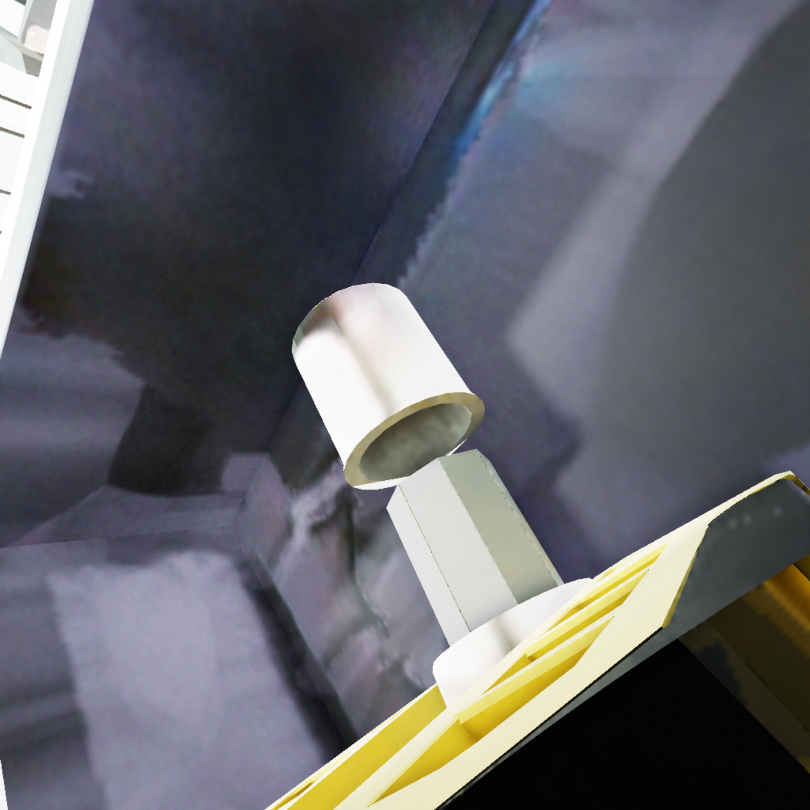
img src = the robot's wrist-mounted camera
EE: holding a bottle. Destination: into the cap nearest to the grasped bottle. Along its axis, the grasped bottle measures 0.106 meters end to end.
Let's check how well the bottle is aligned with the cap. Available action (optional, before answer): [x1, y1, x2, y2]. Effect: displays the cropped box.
[260, 380, 570, 690]
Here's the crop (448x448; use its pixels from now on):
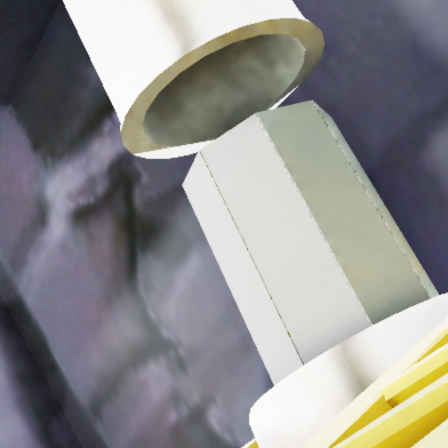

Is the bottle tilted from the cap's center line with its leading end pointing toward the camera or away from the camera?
Away

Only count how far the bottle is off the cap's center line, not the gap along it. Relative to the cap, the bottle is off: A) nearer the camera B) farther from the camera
B

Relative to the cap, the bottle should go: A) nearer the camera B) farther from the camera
A

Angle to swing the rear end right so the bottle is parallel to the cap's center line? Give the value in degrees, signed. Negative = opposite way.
+1
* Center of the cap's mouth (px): (226, 93)
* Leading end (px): (257, 150)
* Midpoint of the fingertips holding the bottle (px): (427, 388)
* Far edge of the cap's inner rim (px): (243, 123)
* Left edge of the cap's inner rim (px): (146, 138)
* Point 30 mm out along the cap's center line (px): (385, 370)
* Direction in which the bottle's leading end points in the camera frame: [-0.41, -0.74, 0.53]
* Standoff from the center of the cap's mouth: 5 mm
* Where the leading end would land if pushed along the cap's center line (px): (233, 108)
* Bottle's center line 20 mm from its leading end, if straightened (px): (359, 327)
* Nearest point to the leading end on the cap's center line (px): (250, 136)
